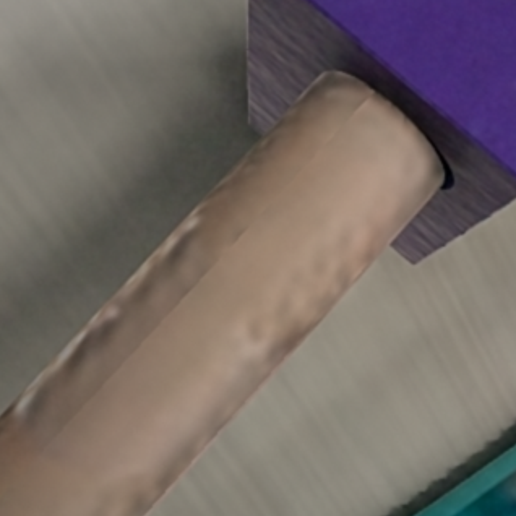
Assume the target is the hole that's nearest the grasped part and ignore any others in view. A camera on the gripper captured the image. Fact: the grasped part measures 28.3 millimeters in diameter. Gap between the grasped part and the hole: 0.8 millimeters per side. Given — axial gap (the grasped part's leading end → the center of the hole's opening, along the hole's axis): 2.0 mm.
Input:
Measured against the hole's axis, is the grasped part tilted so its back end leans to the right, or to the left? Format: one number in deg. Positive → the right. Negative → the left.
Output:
-1
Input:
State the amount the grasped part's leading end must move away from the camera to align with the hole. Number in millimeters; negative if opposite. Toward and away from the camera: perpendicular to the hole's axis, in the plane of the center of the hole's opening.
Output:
+8.6
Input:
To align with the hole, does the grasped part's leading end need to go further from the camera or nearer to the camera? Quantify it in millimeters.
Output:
8.6 mm further
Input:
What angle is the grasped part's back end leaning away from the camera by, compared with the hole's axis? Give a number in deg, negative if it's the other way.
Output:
0
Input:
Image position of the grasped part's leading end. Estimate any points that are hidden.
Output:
(384, 126)
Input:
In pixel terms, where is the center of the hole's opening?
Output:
(389, 134)
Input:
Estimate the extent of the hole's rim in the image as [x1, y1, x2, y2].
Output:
[327, 76, 454, 189]
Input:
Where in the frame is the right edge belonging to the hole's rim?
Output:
(451, 188)
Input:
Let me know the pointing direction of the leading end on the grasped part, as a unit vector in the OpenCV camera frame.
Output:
[0.66, -0.73, 0.15]
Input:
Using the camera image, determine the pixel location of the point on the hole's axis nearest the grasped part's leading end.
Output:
(382, 142)
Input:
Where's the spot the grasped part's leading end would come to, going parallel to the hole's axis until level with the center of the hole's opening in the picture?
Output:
(392, 118)
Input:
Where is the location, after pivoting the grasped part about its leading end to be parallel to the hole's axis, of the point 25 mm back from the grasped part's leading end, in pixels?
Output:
(290, 234)
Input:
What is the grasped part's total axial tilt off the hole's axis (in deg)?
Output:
1
